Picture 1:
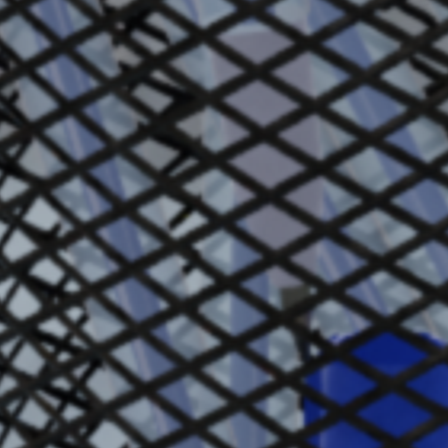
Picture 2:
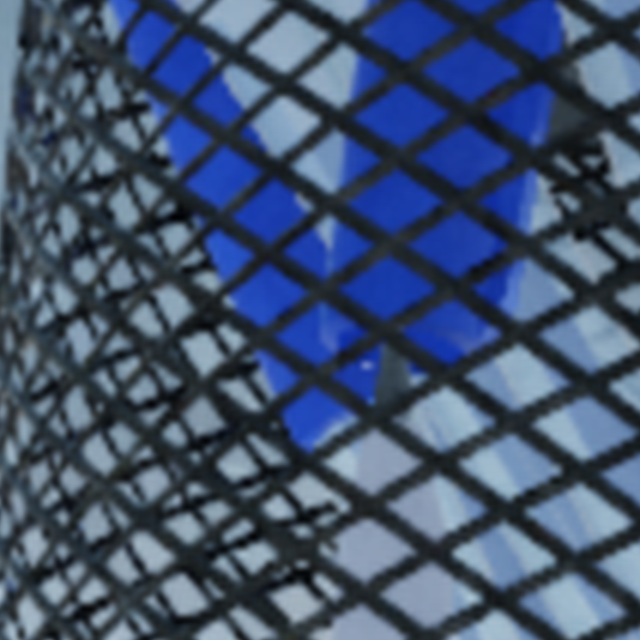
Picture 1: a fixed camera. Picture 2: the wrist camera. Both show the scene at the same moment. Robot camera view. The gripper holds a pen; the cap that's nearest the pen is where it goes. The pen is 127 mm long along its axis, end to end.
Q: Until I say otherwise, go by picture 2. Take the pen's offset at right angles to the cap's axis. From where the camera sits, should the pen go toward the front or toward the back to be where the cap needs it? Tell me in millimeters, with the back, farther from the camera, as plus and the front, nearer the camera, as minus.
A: +9.4 mm

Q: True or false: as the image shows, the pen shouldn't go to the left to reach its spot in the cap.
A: True

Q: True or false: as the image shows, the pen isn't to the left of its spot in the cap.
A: False

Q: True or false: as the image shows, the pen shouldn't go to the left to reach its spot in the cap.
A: True

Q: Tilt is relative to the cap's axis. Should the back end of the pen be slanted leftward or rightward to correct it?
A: It should be slanted leftward.

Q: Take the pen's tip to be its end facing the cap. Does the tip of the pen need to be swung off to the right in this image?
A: Yes.

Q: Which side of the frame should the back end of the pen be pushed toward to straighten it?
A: Left
